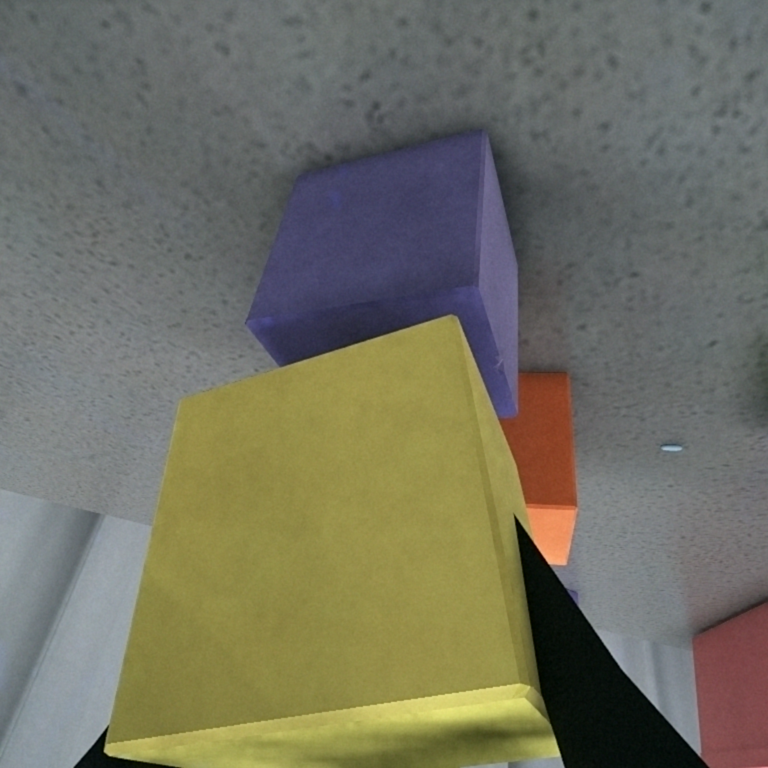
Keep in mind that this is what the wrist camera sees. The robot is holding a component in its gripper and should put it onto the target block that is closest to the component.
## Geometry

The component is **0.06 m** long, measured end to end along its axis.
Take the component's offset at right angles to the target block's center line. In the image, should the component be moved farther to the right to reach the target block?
Yes
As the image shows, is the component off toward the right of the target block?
No
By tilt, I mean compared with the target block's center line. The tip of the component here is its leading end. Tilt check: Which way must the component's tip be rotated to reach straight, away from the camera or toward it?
The tip must be rotated 6° toward the camera.
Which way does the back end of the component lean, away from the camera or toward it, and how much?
Toward the camera, 6 degrees.
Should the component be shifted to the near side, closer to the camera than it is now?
No
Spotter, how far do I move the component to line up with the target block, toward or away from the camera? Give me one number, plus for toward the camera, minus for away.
-5.3 mm
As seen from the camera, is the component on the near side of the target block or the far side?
near
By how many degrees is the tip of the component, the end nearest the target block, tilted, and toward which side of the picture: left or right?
10° to the left
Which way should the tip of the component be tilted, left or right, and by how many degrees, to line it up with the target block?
Right, 10 degrees
